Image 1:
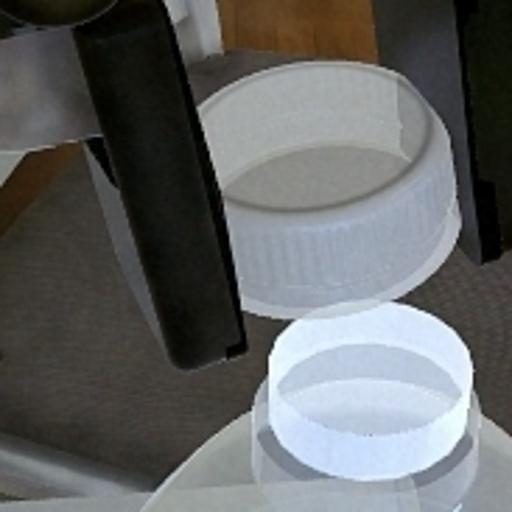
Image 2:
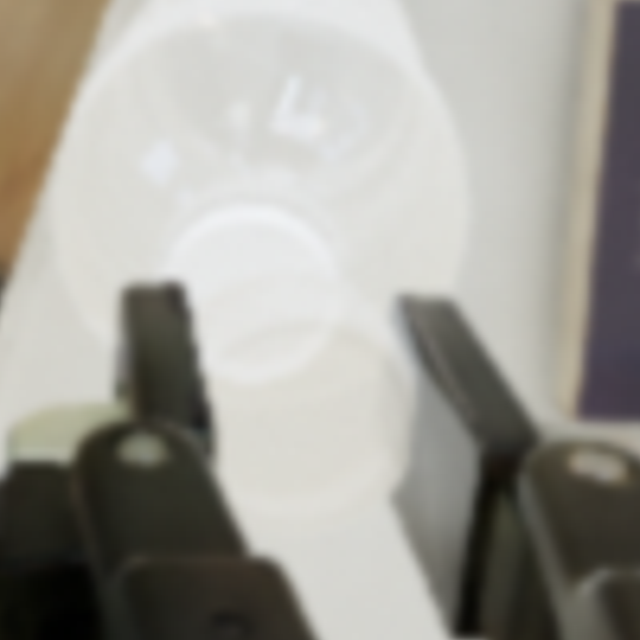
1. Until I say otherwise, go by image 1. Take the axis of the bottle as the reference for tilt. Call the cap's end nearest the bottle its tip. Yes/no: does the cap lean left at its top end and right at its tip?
yes

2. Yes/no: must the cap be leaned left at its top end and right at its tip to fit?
no

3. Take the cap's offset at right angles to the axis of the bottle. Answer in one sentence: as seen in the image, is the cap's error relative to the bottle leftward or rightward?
Its error is leftward.

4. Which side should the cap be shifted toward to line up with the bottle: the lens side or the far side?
the lens side

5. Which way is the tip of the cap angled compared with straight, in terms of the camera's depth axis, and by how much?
Away from the camera, 5°

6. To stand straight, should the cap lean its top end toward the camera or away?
away

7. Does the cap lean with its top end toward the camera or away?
toward
